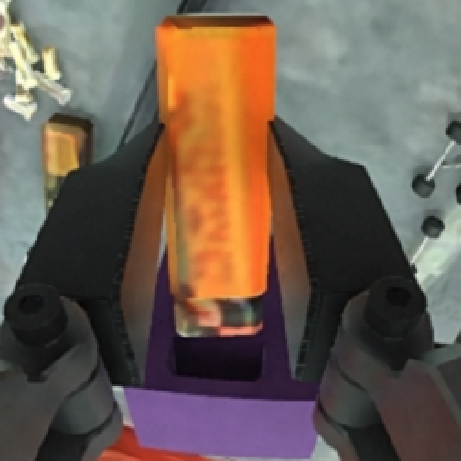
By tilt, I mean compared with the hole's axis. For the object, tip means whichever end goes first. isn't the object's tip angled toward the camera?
yes

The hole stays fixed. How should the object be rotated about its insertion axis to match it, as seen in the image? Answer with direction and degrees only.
clockwise 8 degrees
